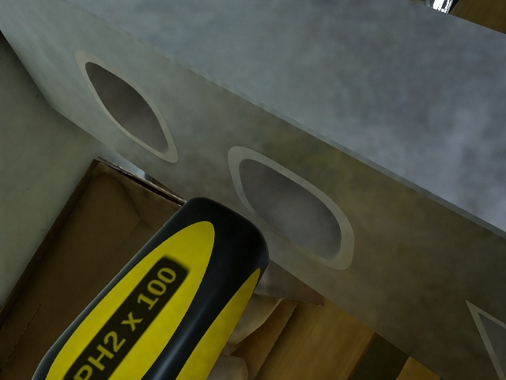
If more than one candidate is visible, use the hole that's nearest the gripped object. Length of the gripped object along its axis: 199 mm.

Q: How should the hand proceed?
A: Swing the gripped object's rear end 6° left and 2° away from the camera, pivoting on its leading end. Move the gripped object 7.1 mm right and 11.8 mm toward the camera. Then guide it straight in.
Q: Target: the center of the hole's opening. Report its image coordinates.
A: (288, 211)
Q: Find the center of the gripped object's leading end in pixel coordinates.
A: (236, 222)
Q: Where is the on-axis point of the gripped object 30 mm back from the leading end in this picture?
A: (157, 331)
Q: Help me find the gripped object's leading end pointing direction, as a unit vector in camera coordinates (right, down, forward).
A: [0.54, -0.74, 0.40]
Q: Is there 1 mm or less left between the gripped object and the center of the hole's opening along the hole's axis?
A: no
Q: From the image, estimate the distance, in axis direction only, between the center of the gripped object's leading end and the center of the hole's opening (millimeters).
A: 6.2 mm
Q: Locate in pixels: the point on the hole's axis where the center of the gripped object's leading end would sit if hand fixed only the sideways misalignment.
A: (270, 231)
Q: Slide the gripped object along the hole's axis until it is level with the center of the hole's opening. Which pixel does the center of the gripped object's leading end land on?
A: (252, 204)
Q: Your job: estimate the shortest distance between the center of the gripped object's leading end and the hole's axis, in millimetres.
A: 13.8 mm
